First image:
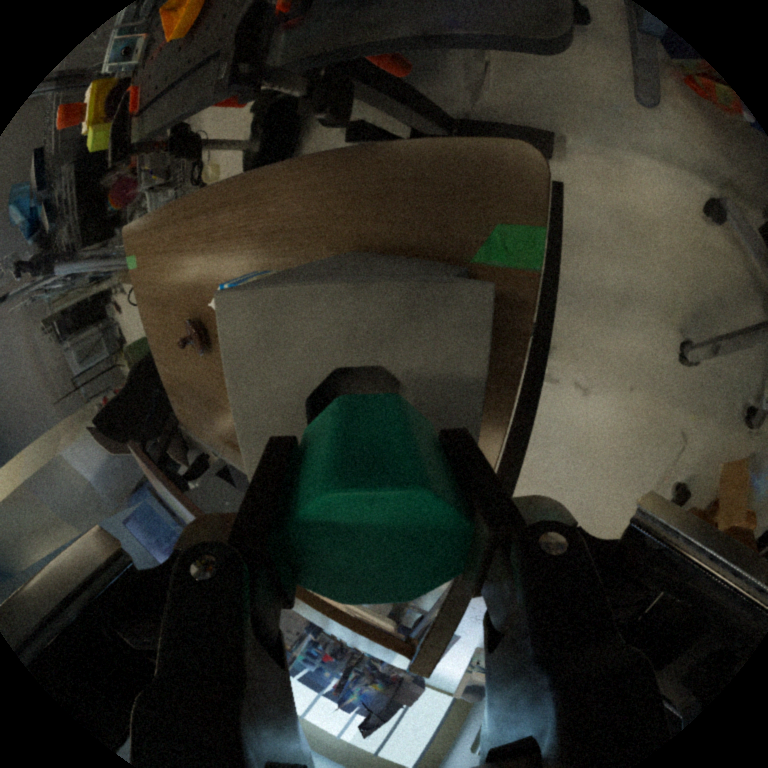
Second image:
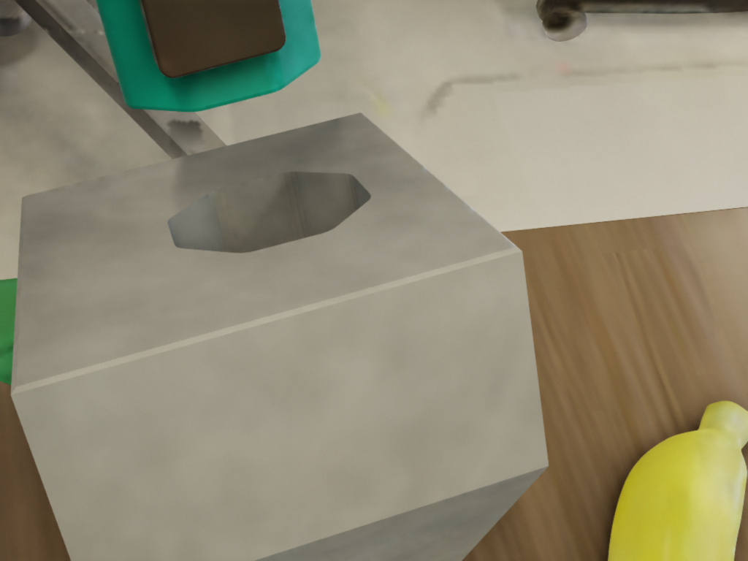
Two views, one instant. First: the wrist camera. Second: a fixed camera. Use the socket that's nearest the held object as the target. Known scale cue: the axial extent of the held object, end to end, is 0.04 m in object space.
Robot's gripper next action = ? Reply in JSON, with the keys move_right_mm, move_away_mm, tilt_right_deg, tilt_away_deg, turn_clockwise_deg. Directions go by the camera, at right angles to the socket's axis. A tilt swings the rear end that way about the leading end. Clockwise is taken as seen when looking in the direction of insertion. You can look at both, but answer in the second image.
{"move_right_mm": 3.1, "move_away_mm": 0.2, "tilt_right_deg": 0, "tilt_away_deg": 5, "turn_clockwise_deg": 0}
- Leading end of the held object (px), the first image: [369, 451]
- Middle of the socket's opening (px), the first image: [360, 416]
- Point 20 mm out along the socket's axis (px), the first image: [366, 444]
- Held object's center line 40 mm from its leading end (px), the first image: [377, 561]
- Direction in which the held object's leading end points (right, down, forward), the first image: [-0.08, -0.35, 0.93]
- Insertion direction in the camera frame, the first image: [-0.16, -0.36, 0.92]
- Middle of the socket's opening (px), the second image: [267, 208]
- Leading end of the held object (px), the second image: [219, 72]
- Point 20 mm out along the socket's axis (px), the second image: [246, 113]
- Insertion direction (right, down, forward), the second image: [0.17, 0.89, 0.42]
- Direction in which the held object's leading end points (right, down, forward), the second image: [0.16, 0.85, 0.50]
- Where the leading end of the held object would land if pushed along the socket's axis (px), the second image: [252, 212]
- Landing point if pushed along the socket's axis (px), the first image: [360, 409]

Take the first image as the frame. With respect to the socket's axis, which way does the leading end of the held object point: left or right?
Right
